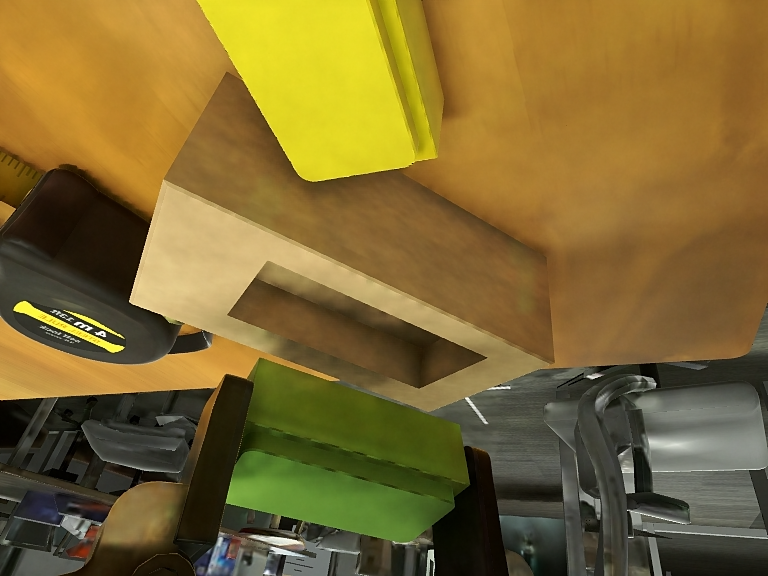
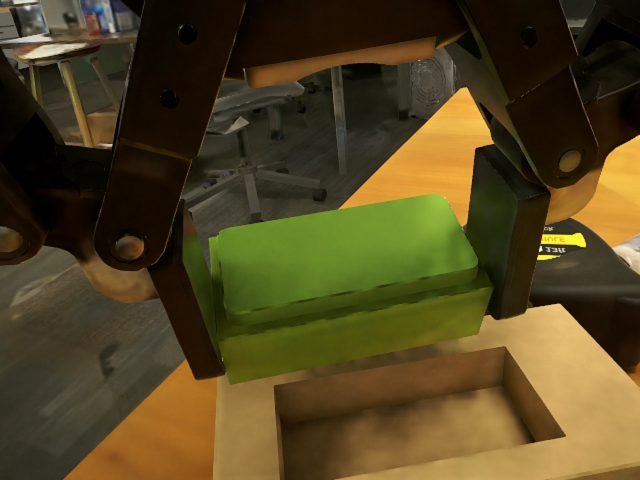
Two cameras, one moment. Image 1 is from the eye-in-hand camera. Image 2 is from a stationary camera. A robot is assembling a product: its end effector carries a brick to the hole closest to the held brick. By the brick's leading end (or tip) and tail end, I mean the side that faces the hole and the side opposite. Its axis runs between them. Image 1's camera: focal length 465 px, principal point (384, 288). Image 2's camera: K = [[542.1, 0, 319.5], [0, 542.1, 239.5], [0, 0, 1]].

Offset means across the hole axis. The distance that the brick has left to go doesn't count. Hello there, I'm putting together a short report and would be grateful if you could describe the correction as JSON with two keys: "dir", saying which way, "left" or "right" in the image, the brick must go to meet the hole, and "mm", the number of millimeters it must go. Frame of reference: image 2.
{"dir": "right", "mm": 14.5}
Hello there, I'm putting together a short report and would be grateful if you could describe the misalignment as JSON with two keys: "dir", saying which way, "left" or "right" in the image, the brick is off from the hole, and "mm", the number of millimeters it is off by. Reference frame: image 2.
{"dir": "left", "mm": 14.5}
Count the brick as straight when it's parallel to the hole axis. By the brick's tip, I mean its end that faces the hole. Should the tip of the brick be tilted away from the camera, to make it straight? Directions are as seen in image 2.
No
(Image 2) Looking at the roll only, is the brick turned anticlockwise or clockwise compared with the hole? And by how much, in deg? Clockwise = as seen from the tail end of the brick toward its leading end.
3° anticlockwise
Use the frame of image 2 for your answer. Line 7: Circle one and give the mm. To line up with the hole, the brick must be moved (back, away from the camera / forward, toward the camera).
Forward, toward the camera, 20.7 mm
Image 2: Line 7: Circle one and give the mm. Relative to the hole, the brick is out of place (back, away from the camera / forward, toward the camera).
Back, away from the camera, 20.7 mm
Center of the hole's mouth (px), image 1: (357, 336)
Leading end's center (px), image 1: (342, 423)
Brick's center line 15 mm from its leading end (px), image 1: (339, 469)
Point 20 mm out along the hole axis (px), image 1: (343, 406)
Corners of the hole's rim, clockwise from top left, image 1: (266, 259), (488, 357), (419, 389), (227, 315)
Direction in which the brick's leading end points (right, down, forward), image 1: [-0.03, -0.62, 0.78]
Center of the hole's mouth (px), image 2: (406, 408)
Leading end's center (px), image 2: (343, 308)
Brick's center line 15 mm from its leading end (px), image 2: (343, 272)
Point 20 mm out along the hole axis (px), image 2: (404, 344)
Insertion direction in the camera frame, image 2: [0.10, 0.88, 0.47]
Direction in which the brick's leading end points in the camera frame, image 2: [0.03, 0.68, 0.73]
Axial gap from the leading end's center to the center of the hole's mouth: 16.2 mm
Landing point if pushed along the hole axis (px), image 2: (347, 355)
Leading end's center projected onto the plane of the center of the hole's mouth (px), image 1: (351, 373)
